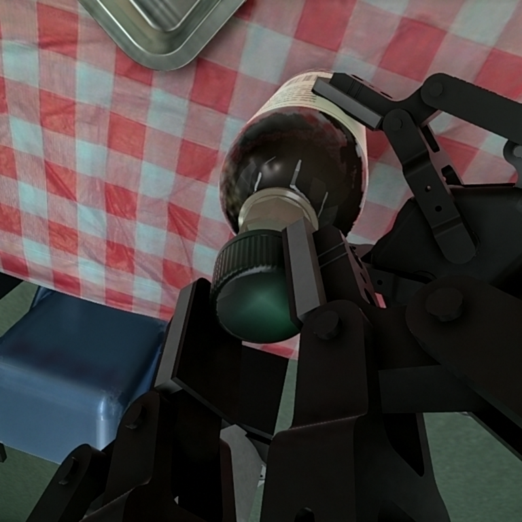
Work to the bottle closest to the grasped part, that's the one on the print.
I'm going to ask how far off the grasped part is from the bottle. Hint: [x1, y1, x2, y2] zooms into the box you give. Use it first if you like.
[200, 200, 370, 370]
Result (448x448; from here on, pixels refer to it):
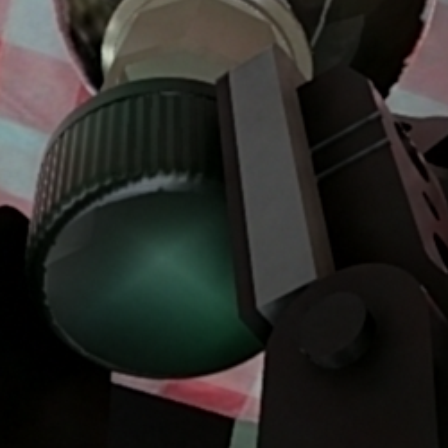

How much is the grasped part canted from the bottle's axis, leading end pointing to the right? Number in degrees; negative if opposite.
-12

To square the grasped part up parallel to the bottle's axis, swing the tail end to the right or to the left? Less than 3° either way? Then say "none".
left

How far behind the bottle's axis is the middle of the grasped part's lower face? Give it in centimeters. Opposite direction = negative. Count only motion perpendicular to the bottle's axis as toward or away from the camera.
0.10

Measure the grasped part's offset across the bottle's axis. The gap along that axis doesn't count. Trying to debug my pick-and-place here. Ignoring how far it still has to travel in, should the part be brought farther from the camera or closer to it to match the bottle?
Closer

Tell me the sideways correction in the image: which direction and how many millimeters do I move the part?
Left, 0.6 mm

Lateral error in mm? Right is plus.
0.6 mm
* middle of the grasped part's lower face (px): (167, 186)
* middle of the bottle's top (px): (183, 126)
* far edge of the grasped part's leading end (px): (133, 278)
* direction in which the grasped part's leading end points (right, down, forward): [0.01, -0.58, 0.82]
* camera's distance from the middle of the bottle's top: 12.9 cm
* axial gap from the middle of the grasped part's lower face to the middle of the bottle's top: 1.16 cm
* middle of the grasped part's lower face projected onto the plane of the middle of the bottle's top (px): (186, 135)
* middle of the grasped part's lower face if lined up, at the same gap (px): (164, 177)
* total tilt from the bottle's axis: 12°
